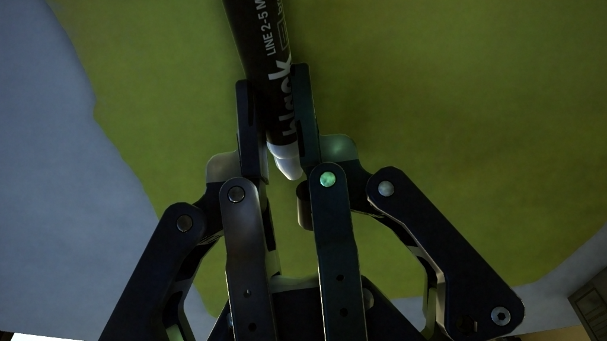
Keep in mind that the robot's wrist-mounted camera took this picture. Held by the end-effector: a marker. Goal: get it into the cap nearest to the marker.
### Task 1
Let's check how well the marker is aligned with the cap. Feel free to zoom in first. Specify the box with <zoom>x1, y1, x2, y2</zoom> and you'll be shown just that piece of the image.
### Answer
<zoom>230, 80, 390, 240</zoom>
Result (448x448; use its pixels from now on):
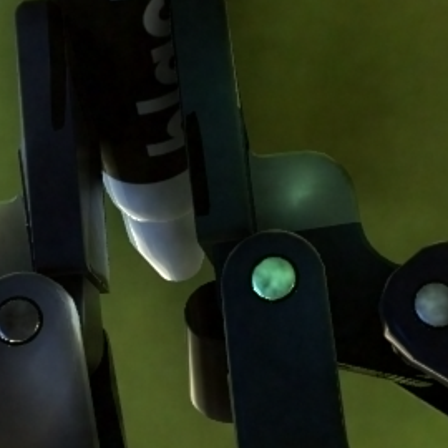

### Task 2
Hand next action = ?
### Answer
Tilt the marker's rear end 2° right and 3° to the far side, pivoting on its leading end. Shift the marker 6.8 mm right and 2.3 mm to the near side. Then guide it straight in.

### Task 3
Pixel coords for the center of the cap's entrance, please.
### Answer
(224, 309)

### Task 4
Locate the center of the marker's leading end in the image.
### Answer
(179, 263)

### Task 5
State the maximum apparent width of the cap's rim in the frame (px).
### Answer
79

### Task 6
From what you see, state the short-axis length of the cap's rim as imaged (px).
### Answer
60

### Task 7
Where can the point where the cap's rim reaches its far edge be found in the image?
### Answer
(219, 280)

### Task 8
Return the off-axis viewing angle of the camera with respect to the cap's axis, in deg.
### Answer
41

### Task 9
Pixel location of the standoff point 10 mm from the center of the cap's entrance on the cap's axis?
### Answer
(219, 272)

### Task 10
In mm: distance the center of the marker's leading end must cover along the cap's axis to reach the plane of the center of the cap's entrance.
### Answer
11.5 mm

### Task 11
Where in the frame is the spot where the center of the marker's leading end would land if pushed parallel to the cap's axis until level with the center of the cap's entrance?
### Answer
(186, 306)

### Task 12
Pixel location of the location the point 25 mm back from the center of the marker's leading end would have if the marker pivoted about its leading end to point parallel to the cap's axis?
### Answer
(159, 155)

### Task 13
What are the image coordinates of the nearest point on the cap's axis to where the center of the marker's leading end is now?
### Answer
(218, 266)
